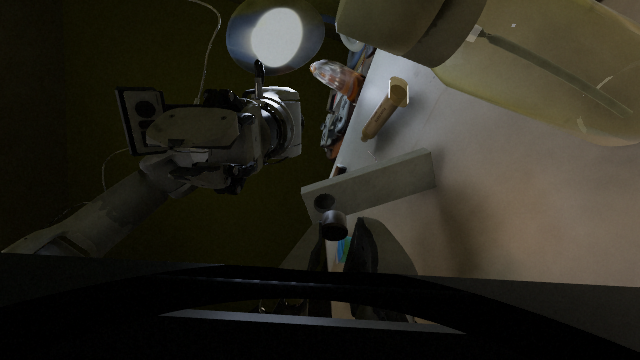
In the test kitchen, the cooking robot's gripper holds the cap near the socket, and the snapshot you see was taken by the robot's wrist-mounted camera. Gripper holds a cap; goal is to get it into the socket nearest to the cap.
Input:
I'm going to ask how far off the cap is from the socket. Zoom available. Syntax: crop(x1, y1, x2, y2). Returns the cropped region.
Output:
crop(270, 150, 370, 250)
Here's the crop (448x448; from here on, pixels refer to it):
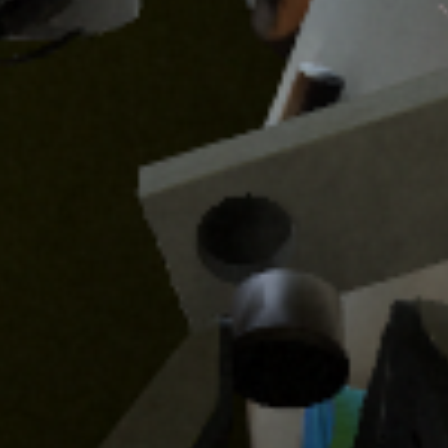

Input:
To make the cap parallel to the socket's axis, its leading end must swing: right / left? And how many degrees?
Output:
Left, 10.3°

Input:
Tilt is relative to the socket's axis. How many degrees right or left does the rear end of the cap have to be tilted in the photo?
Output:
10.3° right.

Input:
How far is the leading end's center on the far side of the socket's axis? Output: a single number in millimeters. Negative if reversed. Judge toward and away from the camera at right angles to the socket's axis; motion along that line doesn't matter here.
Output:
-4.0

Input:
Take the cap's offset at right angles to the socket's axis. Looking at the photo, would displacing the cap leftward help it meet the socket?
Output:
Yes

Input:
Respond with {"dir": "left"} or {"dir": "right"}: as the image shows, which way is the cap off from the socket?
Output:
{"dir": "right"}

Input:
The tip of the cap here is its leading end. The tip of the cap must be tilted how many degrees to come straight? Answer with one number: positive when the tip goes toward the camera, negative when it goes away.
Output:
-21.1°
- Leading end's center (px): (287, 305)
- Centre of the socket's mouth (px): (246, 240)
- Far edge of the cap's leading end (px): (296, 338)
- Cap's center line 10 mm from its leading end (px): (284, 369)
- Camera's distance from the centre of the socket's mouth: 17.9 cm
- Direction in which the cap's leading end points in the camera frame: [0.07, -0.70, 0.71]
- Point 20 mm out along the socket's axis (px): (256, 306)
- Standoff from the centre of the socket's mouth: 27.6 mm
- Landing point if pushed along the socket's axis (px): (268, 213)
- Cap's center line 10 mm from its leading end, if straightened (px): (295, 346)
